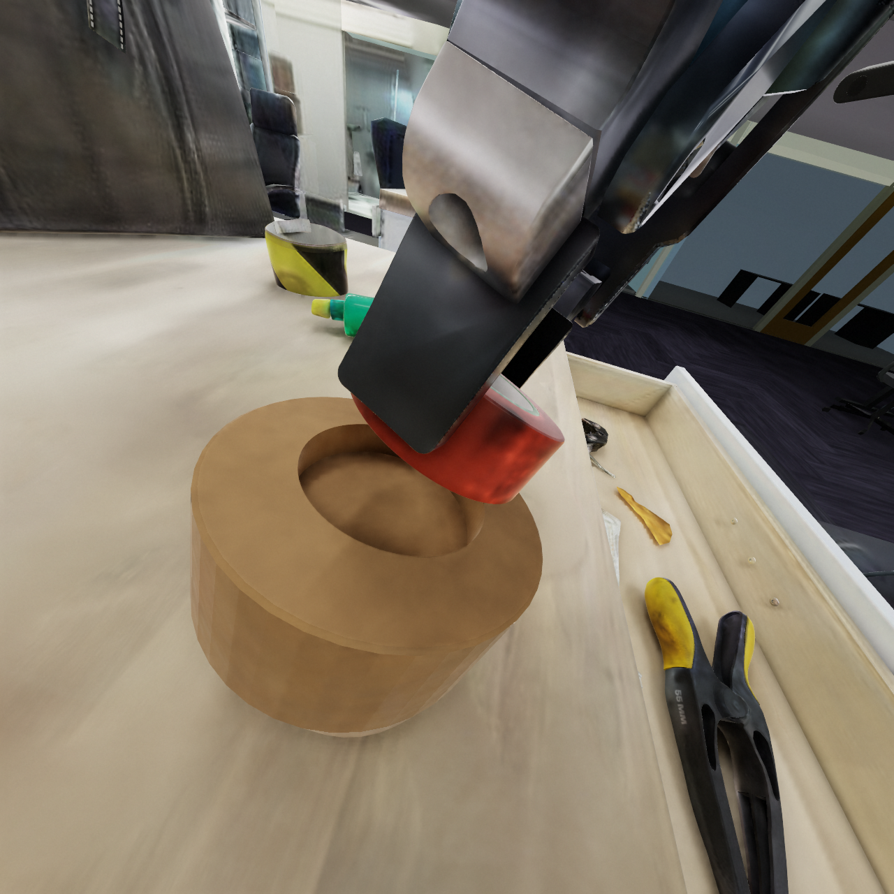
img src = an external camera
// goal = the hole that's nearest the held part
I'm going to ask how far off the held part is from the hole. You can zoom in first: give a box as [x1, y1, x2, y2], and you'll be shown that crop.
[260, 320, 620, 680]
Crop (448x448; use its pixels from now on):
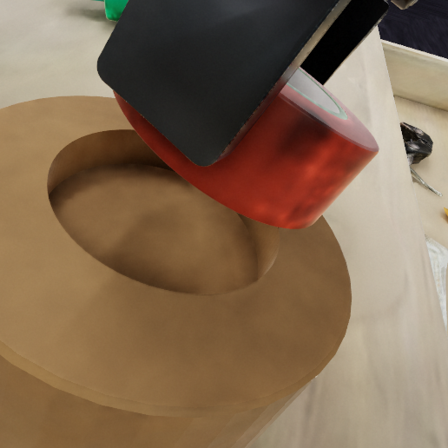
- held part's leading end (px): [224, 135]
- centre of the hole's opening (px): [176, 193]
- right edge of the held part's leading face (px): [318, 202]
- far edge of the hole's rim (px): [200, 145]
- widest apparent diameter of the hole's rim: 242 px
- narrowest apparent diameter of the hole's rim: 148 px
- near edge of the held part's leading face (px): [203, 195]
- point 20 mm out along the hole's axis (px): [208, 119]
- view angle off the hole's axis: 55°
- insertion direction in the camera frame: [-0.40, 0.80, 0.44]
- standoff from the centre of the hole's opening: 16.7 mm
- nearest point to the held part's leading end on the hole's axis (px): [203, 132]
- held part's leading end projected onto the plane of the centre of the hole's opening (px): [197, 193]

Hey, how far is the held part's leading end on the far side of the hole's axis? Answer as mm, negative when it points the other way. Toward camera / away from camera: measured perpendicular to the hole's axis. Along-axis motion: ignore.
+3.4

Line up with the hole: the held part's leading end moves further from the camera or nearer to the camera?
nearer

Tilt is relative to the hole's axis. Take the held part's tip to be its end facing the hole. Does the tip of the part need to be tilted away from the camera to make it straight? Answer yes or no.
yes

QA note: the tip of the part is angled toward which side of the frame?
Left

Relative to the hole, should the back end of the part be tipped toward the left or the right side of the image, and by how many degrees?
Toward the left side, 12 degrees
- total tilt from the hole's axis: 12°
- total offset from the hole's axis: 5.5 mm
